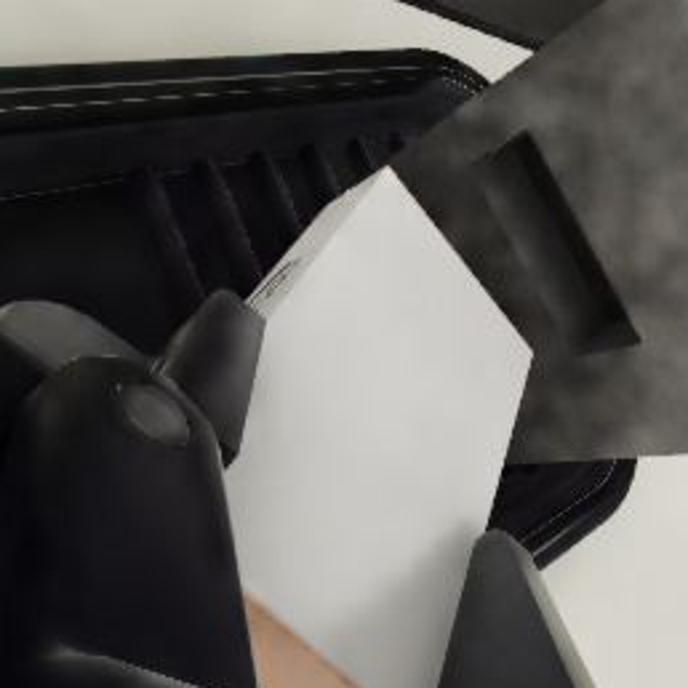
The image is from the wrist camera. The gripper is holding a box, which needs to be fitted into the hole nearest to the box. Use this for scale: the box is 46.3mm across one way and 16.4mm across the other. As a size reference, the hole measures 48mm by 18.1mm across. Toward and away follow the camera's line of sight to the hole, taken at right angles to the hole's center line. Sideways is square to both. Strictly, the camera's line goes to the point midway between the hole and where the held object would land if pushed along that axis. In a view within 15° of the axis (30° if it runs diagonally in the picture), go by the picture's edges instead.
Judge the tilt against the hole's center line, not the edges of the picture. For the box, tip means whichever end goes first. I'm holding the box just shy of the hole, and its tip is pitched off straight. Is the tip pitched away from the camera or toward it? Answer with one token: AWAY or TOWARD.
AWAY
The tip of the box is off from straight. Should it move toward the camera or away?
toward
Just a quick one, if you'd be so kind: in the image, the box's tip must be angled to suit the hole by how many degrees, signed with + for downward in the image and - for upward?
+18.2°
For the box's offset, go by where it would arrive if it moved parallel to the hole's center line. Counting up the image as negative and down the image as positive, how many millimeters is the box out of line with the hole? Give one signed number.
-9.2 mm
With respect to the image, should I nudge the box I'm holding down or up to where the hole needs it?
down
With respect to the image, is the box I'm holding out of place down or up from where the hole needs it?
up
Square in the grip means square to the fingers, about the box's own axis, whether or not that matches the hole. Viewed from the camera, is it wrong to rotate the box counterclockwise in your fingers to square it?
No
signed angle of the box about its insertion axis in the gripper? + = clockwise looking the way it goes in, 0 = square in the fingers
+6.3°
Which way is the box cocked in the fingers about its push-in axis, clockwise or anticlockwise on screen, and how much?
clockwise, 6.3°
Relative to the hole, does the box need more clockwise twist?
No.
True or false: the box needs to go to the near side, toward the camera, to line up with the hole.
True
